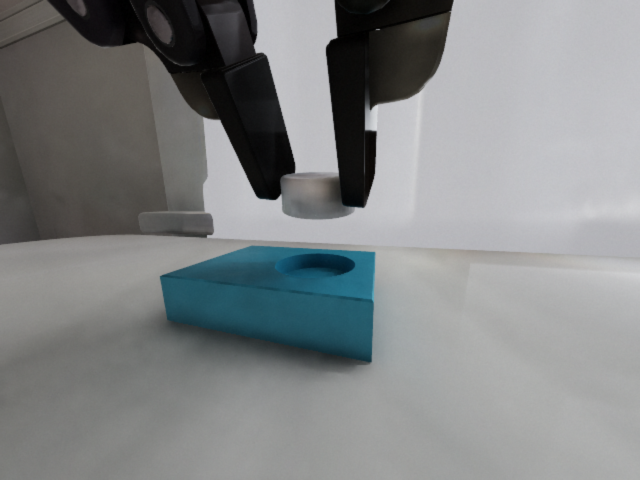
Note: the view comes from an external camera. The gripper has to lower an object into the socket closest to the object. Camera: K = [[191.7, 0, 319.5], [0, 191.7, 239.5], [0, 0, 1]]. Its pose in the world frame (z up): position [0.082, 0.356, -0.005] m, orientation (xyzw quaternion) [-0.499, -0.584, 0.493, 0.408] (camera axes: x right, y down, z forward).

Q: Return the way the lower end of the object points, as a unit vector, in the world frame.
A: [-0.23, -0.05, -0.97]

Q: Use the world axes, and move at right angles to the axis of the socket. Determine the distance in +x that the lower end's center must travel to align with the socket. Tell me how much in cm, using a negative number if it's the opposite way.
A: -0.14

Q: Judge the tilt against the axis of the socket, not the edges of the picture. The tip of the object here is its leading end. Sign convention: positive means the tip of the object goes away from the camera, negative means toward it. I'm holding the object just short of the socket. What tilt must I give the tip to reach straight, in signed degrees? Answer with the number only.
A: -13.9

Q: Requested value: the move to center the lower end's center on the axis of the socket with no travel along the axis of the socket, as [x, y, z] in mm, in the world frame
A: [-1.4, -2.0, 0.0]

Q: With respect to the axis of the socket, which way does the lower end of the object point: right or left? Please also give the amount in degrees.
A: Left, 0.1 degrees

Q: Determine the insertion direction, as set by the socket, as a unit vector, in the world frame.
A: [0.00, 0.00, -1.00]

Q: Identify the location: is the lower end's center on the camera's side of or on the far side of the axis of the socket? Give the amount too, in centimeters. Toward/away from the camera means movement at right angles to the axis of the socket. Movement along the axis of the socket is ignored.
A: Camera's side, 0.17 cm
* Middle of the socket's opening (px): [315, 263]
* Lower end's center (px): [318, 208]
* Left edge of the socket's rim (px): [275, 264]
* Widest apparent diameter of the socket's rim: 80 px
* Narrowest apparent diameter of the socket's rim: 24 px
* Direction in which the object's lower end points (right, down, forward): [0.01, 0.91, 0.41]

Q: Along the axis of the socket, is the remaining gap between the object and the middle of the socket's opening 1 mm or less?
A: No
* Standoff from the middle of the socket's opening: 2.28 cm
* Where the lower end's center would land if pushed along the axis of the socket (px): [319, 264]
